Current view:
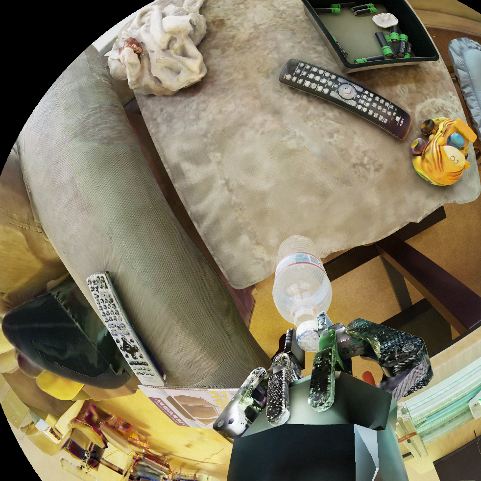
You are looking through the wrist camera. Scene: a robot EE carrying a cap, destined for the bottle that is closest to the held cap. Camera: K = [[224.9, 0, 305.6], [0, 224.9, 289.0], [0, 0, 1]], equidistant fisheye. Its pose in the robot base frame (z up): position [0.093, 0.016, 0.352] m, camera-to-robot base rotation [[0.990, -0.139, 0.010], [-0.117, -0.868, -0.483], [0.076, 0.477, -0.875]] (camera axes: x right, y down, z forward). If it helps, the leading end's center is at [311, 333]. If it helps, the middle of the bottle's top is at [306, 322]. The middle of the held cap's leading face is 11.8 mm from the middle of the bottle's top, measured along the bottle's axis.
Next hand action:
Tilt the cap's tail end 2.4 degrees to the right and 5.7 degrees away from the viewer, pivoting on its leading end. Shift the cap 3.6 mm to the left and 3.8 mm toward the viewer. Then guide it straight on.
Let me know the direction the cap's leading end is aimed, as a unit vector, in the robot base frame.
[0.04, -0.10, -0.99]
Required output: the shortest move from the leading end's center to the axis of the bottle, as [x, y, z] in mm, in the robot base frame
[-3.6, 3.8, 0.0]
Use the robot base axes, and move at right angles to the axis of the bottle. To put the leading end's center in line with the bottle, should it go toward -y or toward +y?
+y
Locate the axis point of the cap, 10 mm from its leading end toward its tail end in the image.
[312, 340]
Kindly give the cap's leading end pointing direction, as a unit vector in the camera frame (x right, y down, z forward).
[-0.02, -0.39, 0.92]
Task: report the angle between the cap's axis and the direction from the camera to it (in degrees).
34.5 degrees
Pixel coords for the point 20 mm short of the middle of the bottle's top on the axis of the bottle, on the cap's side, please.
[307, 336]
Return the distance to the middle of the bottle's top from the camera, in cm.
20.2 cm
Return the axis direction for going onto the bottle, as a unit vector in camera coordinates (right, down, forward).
[-0.08, -0.48, 0.88]
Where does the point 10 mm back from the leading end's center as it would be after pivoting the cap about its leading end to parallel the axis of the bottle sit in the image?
[313, 340]
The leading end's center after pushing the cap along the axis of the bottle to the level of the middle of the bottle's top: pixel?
[310, 324]
